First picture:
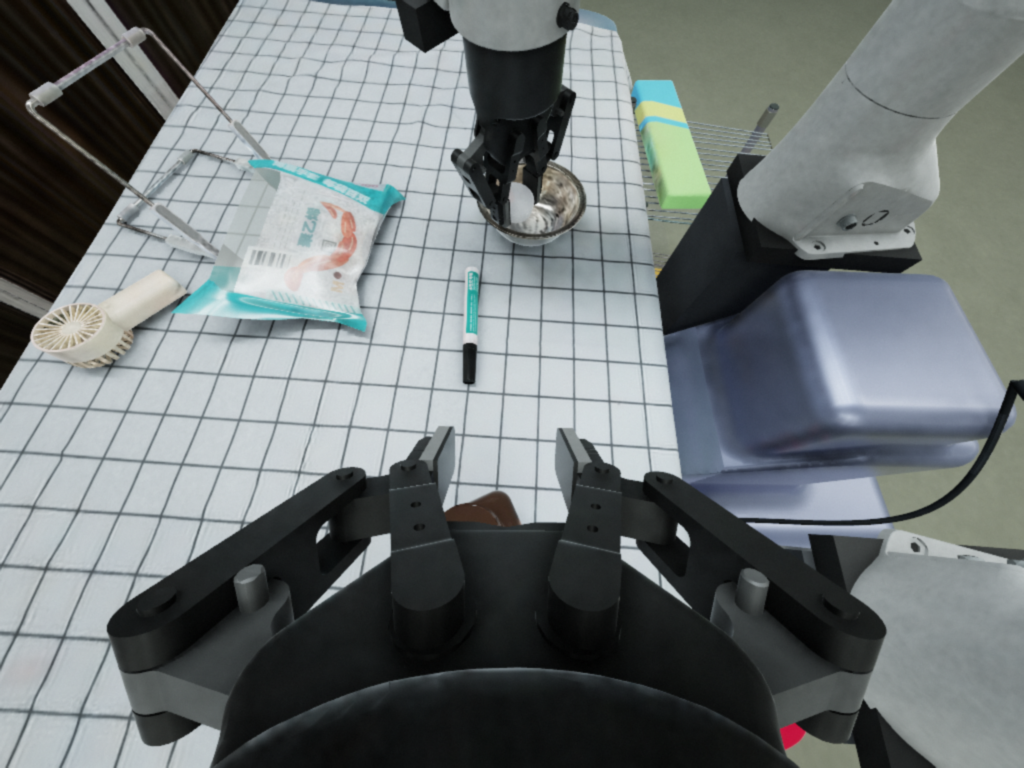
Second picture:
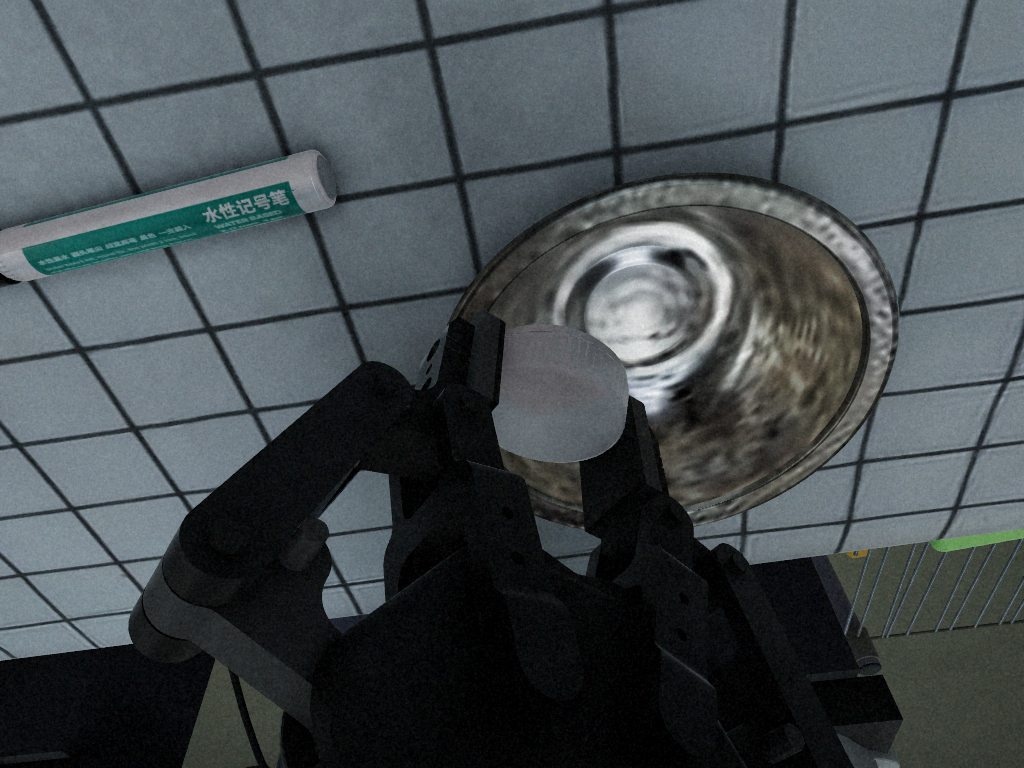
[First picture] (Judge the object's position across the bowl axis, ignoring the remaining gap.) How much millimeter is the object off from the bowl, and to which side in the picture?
20.0 mm to the left
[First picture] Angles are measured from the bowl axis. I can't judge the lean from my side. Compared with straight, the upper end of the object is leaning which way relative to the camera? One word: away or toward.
toward
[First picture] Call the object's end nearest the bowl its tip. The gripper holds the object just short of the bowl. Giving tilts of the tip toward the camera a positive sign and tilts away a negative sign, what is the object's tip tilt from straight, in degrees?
-14°
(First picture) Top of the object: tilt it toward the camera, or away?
Away
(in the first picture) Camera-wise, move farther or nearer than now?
Farther
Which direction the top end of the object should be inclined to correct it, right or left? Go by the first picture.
It should be inclined to the left.
